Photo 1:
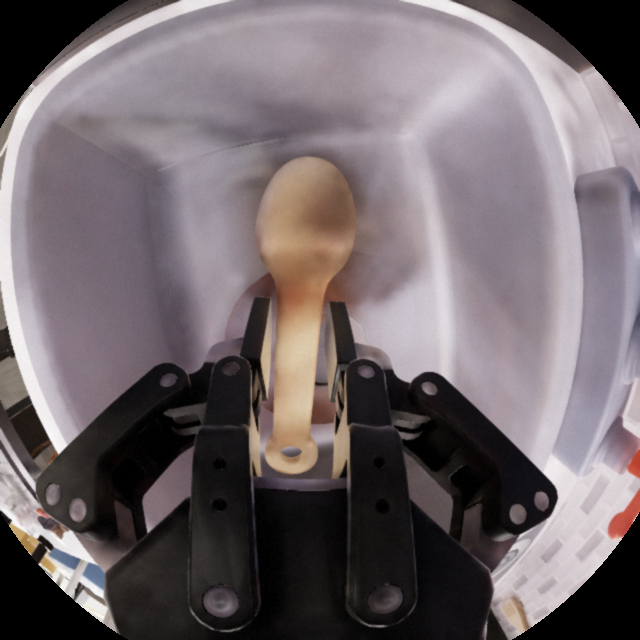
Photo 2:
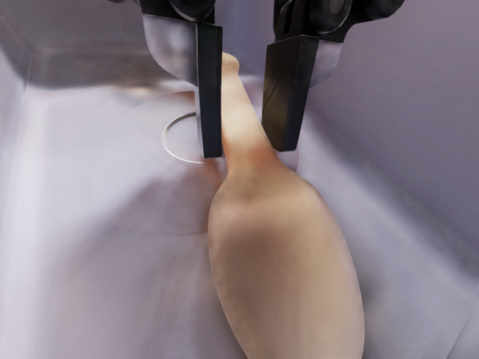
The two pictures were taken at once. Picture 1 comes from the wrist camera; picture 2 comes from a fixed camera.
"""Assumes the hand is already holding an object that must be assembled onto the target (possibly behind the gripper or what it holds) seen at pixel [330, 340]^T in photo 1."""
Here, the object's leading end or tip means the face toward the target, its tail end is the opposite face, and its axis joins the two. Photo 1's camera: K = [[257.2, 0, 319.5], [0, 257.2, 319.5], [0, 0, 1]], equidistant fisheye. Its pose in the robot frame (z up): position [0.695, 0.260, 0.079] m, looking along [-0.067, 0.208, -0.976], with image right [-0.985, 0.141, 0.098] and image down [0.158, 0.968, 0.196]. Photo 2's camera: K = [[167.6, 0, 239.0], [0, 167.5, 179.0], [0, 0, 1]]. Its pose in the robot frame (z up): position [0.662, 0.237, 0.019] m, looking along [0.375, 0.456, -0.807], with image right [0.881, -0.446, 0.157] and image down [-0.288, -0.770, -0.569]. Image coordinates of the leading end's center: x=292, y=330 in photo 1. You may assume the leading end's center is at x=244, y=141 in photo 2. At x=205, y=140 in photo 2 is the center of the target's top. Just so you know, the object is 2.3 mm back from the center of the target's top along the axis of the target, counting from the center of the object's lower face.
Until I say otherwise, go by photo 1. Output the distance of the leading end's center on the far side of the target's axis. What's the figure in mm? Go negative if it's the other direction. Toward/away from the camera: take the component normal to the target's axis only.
-10.1

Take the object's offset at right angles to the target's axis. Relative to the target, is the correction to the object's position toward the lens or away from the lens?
Away from the lens

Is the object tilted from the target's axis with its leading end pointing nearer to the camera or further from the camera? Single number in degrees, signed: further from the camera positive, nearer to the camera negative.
0
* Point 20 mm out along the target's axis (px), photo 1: x=337, y=353
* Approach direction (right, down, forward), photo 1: [-0.10, -0.20, 0.98]
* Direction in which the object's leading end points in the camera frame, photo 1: [-0.10, -0.19, 0.98]
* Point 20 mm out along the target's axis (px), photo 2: x=204, y=100
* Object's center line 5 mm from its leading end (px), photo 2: x=246, y=133
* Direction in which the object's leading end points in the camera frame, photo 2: [-0.15, 0.56, 0.81]
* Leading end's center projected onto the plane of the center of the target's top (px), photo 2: x=243, y=144
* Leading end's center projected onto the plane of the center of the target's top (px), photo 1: x=292, y=328
